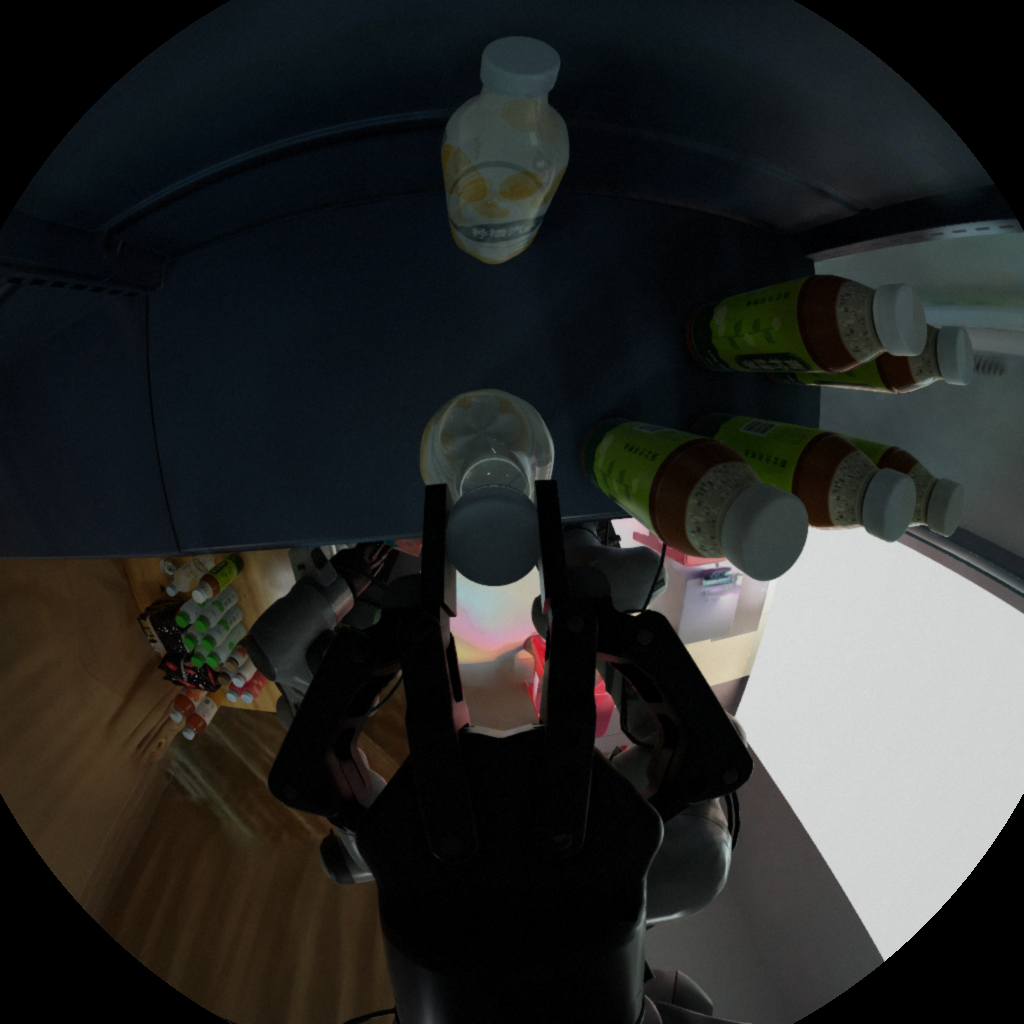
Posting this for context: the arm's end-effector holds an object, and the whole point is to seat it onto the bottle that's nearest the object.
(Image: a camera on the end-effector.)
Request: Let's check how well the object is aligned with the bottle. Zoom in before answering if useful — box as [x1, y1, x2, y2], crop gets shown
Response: [390, 410, 600, 620]
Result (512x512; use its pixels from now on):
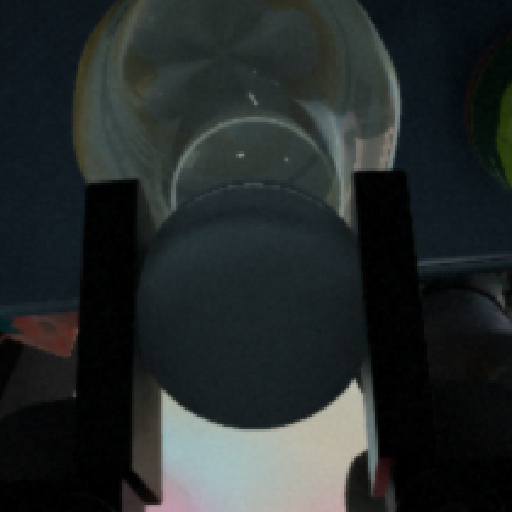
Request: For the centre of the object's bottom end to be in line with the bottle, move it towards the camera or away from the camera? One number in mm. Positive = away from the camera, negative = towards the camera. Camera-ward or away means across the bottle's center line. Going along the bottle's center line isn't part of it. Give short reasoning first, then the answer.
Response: Leading end at (254, 285), bottle at (254, 201)
Gap along the axis ≈ 2.4 mm
Pushed straight on, it lands at (253, 279)
Its miss has a component of 77.1 px away from the camera
Scale that way ≈ 7.05 px/mm
Offset = 77.1 / 7.05 = 10.9 mm
Final answer: -10.9
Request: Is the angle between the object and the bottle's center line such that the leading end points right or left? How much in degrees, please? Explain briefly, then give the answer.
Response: Leading end at (254, 285)
10 mm back along its center line: (254, 312)
If it were straight, that would be at (258, 312)
The difference has a component of 4.4 px left
At about 7.99 px/mm, that's 4.4 / 7.99 = 0.6 mm
Its tail end leans asin(0.6 / 10) = 3° that way, so its leading end points right
Final answer: right, 3°
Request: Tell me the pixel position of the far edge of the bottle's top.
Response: (268, 287)
